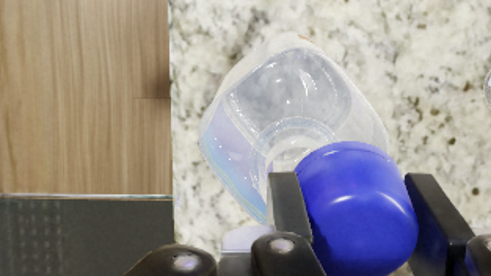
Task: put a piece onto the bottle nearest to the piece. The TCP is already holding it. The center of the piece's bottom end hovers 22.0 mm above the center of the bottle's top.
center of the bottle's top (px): x=300, y=181
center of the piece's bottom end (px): x=344, y=188
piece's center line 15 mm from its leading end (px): x=353, y=224
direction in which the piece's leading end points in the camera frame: [-0.01, -0.48, 0.87]
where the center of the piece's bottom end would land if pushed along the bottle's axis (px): x=335, y=166

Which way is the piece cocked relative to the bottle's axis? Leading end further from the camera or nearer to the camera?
nearer

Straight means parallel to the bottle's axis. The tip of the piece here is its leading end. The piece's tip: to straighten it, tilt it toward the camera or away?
Away, by 20°.

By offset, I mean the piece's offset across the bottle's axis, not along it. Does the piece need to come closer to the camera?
No.
